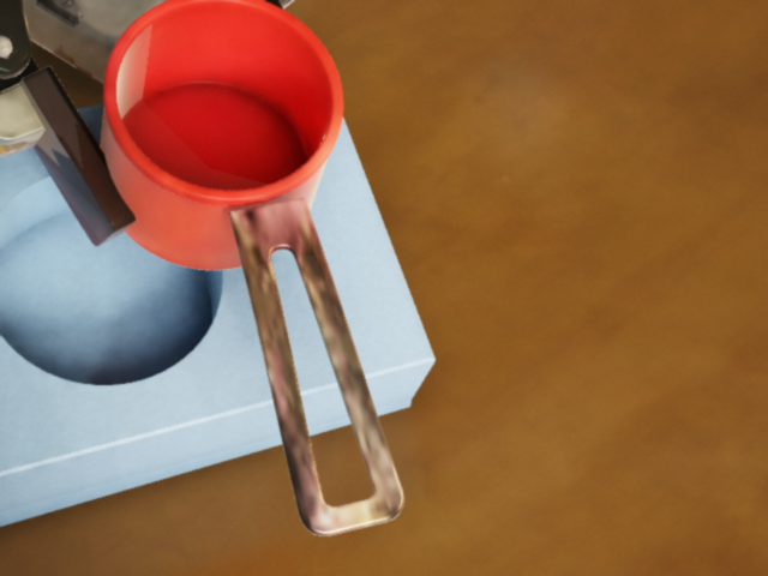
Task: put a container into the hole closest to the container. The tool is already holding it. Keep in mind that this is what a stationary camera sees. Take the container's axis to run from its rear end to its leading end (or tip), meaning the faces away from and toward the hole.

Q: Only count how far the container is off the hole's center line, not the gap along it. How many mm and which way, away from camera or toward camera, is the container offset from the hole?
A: 23.1 mm away from the camera.

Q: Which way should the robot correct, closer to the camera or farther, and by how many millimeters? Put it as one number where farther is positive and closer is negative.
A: -23.1 mm

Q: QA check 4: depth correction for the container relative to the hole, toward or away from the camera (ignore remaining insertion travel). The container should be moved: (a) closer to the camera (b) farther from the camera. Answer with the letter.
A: a

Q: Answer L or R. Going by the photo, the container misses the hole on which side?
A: R

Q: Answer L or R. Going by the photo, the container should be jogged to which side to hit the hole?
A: L

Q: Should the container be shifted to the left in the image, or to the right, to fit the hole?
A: It should be shifted to the left.
